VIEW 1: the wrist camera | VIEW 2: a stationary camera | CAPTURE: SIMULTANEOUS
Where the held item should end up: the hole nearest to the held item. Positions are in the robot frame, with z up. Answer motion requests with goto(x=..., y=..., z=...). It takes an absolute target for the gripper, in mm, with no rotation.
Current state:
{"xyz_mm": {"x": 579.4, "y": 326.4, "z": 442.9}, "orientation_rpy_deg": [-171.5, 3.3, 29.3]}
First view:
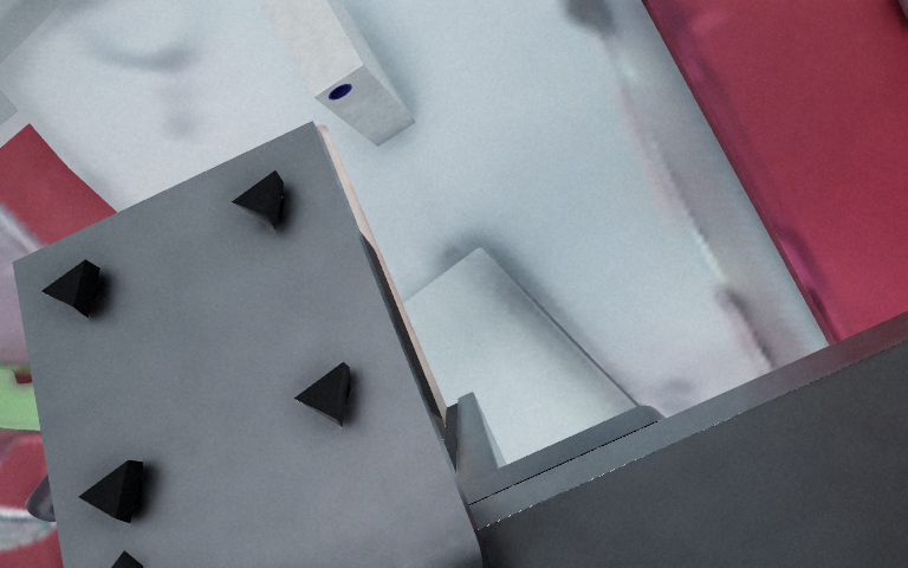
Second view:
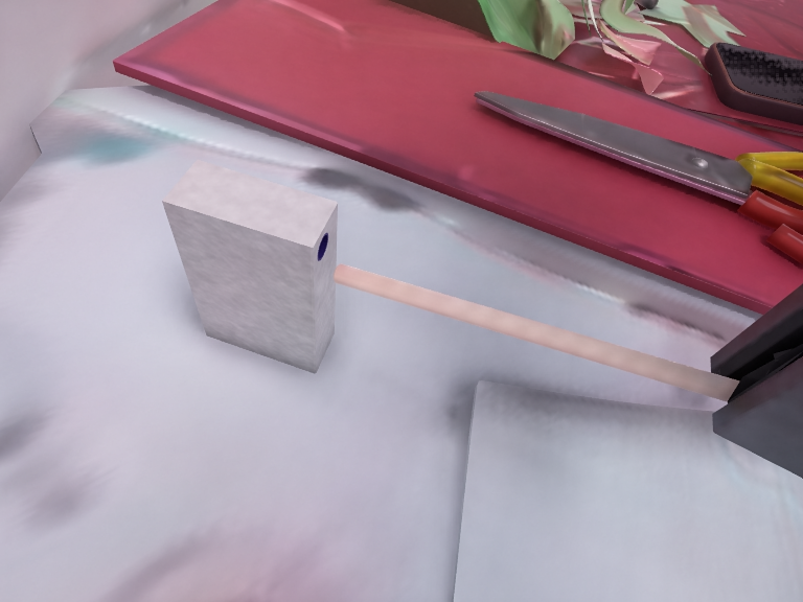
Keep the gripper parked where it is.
goto(x=579.4, y=326.4, z=442.9)
